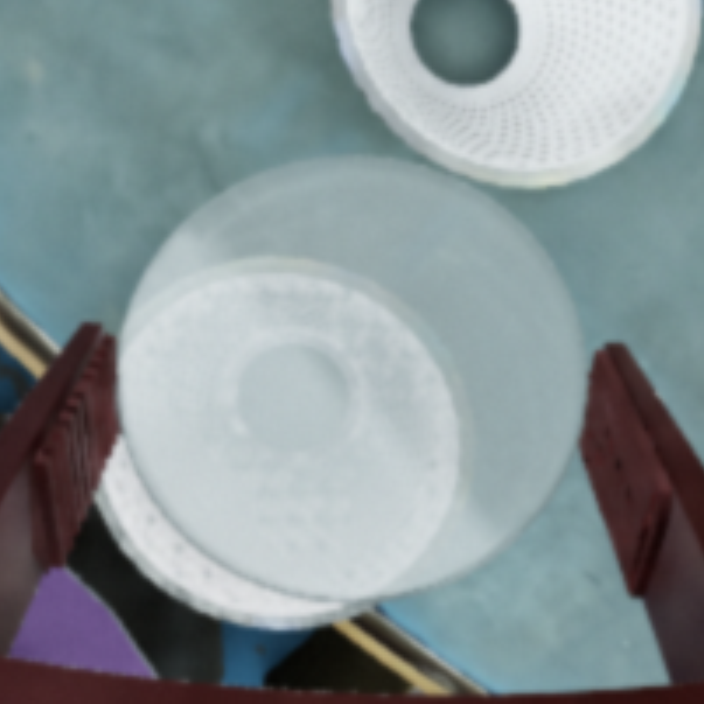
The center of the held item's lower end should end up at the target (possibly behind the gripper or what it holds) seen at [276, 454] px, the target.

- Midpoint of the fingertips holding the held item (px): (351, 393)
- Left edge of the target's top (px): (82, 446)
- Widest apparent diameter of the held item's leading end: 466 px
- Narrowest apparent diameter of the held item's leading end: 440 px
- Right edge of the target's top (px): (477, 453)
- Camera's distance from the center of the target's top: 17.8 cm
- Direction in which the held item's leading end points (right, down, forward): [0.04, -0.06, 1.00]
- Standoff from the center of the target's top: 11 mm
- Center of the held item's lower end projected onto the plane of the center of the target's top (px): (351, 381)

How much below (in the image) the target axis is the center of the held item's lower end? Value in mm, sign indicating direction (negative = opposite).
-15

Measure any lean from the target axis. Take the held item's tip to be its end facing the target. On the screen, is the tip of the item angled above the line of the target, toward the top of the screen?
Yes

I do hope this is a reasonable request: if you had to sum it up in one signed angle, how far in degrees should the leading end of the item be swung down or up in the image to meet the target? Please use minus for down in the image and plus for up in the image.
-5.1°
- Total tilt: 5.1°
